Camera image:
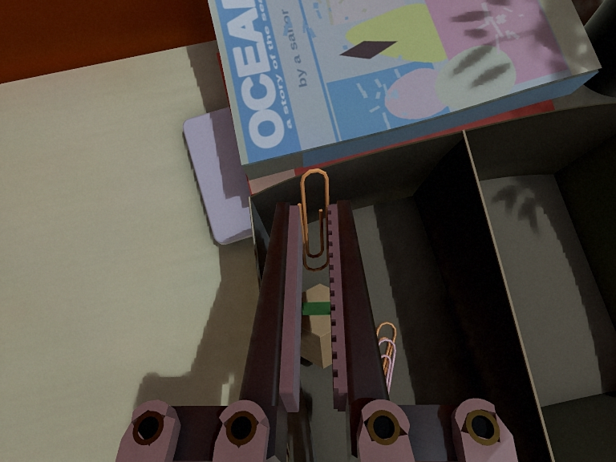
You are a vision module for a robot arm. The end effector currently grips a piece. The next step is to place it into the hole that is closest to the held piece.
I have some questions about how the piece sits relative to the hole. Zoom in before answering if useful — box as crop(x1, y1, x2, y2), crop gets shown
crop(250, 170, 410, 330)
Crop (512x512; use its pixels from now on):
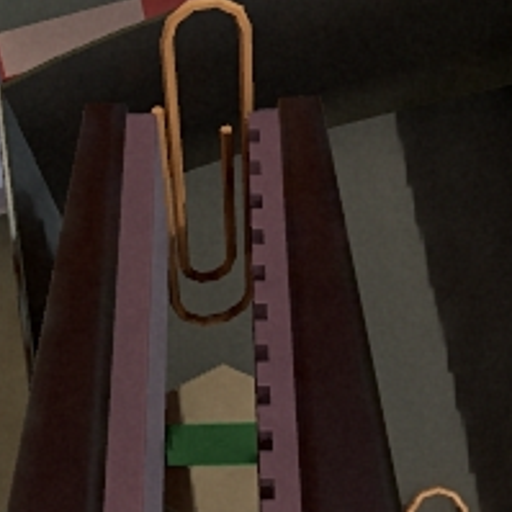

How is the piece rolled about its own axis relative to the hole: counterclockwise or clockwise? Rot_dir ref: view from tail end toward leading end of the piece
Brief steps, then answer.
Across its leading end, its midline runs from [185, 327] to [243, 317]
Matched to the hole, that would run from [184, 322] to [244, 321]
So it's rolled about 12° counterclockwise
Answer: Counterclockwise

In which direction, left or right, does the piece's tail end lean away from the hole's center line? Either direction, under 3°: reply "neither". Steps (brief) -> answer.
Leading end at [214, 322]
30 mm back along its center line: [203, 137]
If it were straight, that would be at [197, 141]
The difference has a component of 6.8 px right
At about 9.68 px/mm, that's 6.8 / 9.68 = 0.7 mm
Its tail end leans asin(0.7 / 30) = 1° that way, so its leading end points left
Answer: neither

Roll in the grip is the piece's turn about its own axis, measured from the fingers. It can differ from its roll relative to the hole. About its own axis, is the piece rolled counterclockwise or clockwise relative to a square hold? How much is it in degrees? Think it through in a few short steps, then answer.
Across its leading end, its midline runs from [185, 327] to [243, 317]
Square in the fingers, that would run from [184, 322] to [244, 321]
So it's rolled about 12° counterclockwise
Answer: 12° counterclockwise

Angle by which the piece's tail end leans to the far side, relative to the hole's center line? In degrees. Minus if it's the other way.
1

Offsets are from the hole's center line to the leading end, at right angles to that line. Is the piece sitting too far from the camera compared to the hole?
Yes

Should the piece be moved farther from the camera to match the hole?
No

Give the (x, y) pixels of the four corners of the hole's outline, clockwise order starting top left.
[166, 425], [281, 423], [282, 463], [164, 465]

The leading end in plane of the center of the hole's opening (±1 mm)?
No

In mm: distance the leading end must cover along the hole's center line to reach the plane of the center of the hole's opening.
22.0 mm

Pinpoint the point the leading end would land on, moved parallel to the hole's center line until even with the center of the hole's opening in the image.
[224, 423]
